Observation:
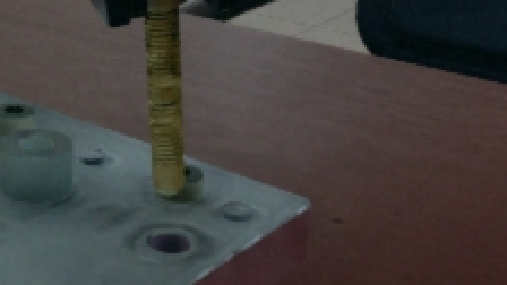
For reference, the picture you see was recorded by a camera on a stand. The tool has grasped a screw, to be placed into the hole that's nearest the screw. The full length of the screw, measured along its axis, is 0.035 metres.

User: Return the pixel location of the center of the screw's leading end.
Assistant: (169, 189)
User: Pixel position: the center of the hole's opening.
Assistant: (169, 241)
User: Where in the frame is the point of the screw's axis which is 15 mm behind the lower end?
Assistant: (165, 99)
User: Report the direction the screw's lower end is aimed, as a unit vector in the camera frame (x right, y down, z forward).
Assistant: [0.06, 0.88, 0.47]
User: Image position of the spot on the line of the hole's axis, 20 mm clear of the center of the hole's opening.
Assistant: (178, 121)
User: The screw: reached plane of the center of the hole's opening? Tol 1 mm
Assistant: no
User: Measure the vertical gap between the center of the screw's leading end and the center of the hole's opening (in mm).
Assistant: 9.2
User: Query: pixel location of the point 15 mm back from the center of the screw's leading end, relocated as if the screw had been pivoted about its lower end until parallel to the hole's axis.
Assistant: (175, 95)
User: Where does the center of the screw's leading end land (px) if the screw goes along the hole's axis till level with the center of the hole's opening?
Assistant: (166, 243)
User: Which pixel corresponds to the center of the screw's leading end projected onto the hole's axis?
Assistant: (173, 188)
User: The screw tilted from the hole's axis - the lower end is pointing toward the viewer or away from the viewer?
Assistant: away
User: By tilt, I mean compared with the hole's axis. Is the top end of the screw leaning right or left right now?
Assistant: Left
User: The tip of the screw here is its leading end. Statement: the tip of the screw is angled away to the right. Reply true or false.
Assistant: true
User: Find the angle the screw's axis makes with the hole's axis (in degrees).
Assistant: 8
